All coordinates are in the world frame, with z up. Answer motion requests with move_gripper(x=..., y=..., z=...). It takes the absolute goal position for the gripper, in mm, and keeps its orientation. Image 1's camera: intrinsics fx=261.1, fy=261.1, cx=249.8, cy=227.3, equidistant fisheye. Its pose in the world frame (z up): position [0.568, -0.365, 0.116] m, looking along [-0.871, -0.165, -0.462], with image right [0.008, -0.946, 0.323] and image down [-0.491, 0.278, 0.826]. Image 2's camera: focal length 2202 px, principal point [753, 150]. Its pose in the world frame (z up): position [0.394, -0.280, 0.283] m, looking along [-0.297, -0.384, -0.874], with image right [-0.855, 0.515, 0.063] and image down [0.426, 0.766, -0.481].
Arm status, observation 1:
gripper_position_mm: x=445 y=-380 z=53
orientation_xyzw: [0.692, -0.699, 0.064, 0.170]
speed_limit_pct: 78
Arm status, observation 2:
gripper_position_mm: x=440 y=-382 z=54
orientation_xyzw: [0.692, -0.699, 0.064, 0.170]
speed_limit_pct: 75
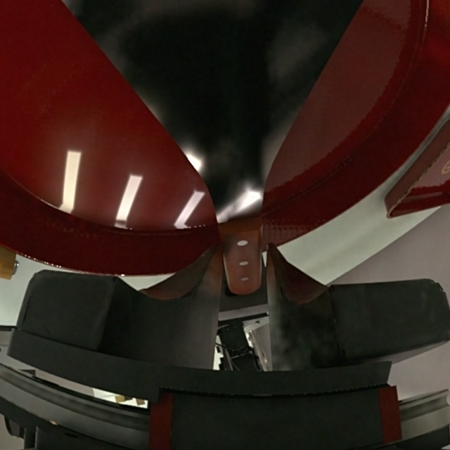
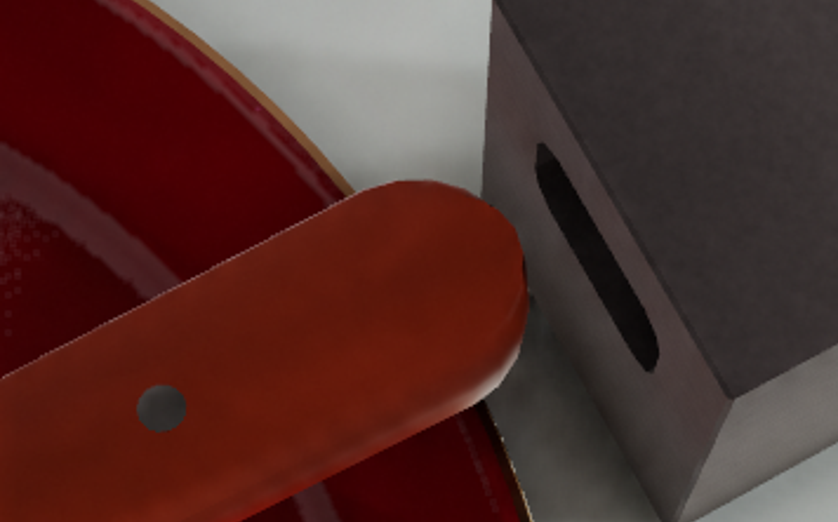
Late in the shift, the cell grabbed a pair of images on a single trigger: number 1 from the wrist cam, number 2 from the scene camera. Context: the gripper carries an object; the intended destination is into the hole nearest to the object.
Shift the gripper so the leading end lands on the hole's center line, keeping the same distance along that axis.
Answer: move_gripper(x=440, y=-378, z=50)
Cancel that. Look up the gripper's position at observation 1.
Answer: x=445 y=-380 z=53
